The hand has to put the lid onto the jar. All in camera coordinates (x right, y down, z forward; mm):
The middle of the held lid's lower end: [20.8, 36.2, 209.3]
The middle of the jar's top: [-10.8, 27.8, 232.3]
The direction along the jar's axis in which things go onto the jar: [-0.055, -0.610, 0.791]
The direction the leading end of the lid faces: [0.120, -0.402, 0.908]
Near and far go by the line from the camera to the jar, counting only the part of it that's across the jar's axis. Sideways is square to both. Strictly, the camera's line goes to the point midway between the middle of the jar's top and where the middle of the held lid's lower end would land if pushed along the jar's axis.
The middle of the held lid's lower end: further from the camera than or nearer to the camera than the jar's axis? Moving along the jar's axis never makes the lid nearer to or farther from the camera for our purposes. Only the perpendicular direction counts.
Nearer

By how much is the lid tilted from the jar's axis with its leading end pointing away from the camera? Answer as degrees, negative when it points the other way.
15

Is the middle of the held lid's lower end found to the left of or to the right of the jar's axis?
Right

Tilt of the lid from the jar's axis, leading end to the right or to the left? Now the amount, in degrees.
9° right
